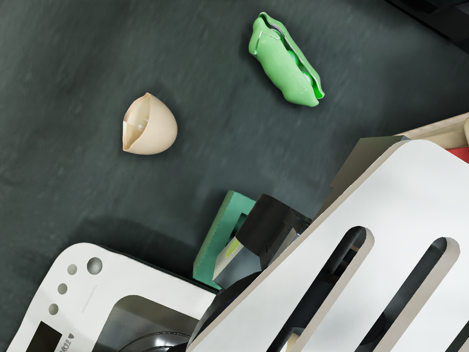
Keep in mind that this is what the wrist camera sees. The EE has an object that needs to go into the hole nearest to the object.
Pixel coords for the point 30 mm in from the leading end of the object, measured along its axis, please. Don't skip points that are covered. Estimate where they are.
(248, 264)
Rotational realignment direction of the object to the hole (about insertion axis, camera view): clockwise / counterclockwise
counterclockwise
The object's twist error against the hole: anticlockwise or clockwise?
The twist error is clockwise.
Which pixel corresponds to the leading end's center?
(246, 246)
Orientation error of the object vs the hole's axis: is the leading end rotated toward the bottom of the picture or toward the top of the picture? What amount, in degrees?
Up, 8.2°
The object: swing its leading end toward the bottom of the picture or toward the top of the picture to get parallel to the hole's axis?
Down
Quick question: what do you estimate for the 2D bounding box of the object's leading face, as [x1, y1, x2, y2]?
[216, 215, 276, 275]
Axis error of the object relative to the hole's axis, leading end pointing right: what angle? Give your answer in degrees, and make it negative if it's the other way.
+7.8
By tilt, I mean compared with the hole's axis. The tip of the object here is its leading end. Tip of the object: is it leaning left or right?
Right.
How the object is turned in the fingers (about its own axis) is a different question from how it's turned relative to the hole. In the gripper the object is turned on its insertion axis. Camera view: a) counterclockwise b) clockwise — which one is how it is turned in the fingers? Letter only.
b
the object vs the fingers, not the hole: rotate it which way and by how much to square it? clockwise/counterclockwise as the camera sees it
counterclockwise, 9.8°
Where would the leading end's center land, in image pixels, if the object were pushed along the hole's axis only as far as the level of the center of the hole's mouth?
(244, 243)
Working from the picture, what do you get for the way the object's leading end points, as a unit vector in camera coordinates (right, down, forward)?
[0.01, -0.11, 0.99]
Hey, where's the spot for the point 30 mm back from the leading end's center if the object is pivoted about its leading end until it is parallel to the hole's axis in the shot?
(255, 256)
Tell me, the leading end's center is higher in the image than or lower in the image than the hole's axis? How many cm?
Higher, 0.05 cm
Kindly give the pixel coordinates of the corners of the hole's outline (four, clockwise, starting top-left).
(241, 212), (270, 226), (247, 276), (217, 262)
